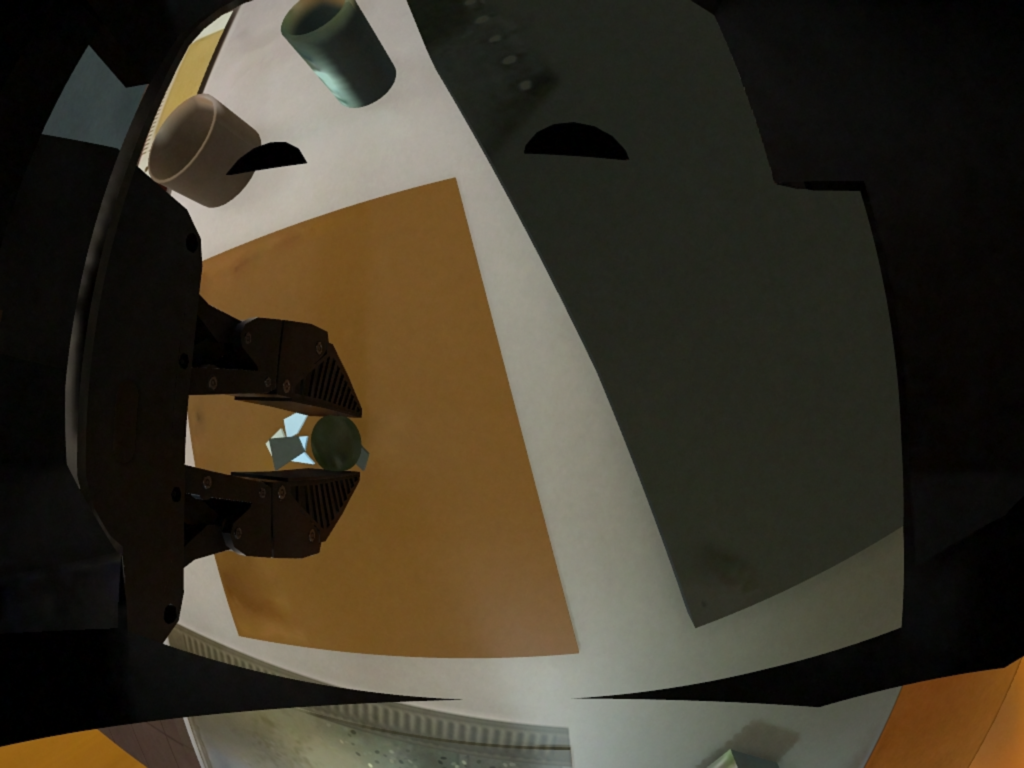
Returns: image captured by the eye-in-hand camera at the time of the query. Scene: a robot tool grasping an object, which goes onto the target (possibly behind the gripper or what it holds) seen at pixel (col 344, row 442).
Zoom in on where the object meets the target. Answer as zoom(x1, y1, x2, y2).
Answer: zoom(280, 390, 380, 490)
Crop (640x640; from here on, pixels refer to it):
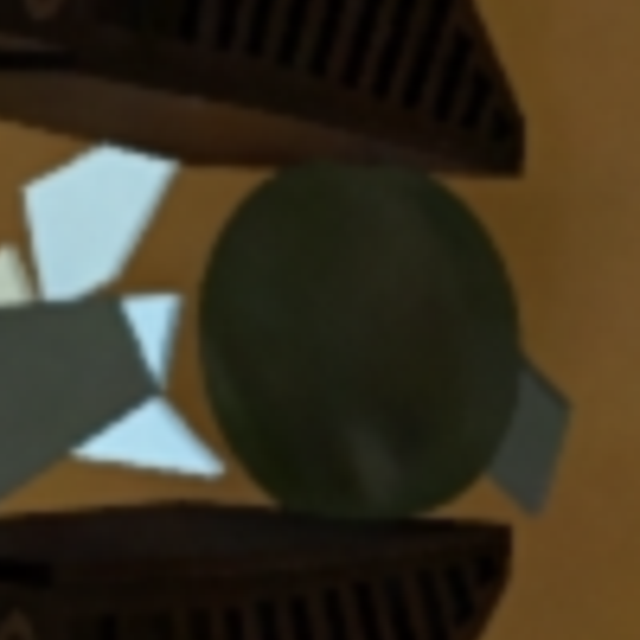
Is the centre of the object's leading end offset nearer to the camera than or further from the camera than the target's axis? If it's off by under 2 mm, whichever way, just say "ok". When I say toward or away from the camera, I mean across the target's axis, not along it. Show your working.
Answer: Leading end at x=383, y=338, target at x=411, y=334
Gap along the axis ≈ 4.9 mm
Pushed straight on, it lands at x=415, y=332
Its miss has a component of 4.6 px nearer to the camera
Scale that way ≈ 11.54 px/mm
Offset = 4.6 / 11.54 = 0.4 mm
Answer: ok
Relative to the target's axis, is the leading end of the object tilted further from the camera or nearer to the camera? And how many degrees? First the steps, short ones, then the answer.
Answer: Leading end at x=383, y=338
10 mm back along its center line: x=296, y=350
If it were straight, that would be at x=315, y=352
The difference has a component of 19.8 px further from the camera
At about 11.96 px/mm, that's 19.8 / 11.96 = 1.7 mm
Its tail end leans asin(1.7 / 10) = 10° that way, so its leading end points nearer to the camera
Answer: nearer, 10°
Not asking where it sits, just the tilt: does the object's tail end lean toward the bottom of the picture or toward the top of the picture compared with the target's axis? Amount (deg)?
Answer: up, 2°
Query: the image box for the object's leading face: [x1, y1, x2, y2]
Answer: [253, 160, 524, 515]
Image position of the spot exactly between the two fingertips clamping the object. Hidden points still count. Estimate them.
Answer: x=343, y=341
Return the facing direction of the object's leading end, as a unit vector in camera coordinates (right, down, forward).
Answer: [0.30, 0.03, 0.95]
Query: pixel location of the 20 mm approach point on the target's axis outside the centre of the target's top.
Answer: x=273, y=360
